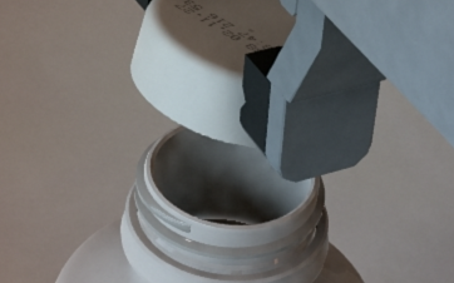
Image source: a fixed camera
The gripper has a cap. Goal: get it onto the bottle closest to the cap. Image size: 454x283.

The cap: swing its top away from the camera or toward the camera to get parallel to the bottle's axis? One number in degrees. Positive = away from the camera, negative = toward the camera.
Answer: -9
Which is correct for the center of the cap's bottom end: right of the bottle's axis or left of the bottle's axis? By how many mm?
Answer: Left, 1 mm
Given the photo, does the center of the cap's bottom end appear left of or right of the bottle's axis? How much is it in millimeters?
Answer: Left, 1 mm
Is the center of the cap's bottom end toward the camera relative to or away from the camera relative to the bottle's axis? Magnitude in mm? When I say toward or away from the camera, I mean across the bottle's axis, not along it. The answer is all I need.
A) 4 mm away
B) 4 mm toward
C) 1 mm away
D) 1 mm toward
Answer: B
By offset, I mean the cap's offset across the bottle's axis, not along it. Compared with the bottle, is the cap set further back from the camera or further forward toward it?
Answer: Further forward
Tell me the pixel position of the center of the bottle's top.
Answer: (232, 170)
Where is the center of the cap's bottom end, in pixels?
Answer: (235, 91)
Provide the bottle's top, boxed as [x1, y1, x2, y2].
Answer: [145, 114, 320, 229]
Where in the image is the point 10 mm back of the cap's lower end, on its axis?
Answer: (249, 43)
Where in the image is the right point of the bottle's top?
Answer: (320, 180)
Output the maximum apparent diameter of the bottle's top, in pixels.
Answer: 177 px
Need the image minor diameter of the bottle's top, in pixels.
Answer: 114 px
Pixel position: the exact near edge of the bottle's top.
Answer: (225, 229)
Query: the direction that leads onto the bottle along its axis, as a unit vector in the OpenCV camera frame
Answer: [-0.11, 0.77, 0.63]
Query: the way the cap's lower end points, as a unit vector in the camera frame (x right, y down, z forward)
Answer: [-0.26, 0.83, 0.49]
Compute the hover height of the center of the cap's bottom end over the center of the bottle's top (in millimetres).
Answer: 22 mm
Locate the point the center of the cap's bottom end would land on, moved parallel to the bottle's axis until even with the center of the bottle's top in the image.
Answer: (224, 181)
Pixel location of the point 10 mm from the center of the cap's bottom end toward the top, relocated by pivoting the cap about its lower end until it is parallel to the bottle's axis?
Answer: (240, 47)
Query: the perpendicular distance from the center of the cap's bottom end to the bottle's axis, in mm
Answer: 4 mm
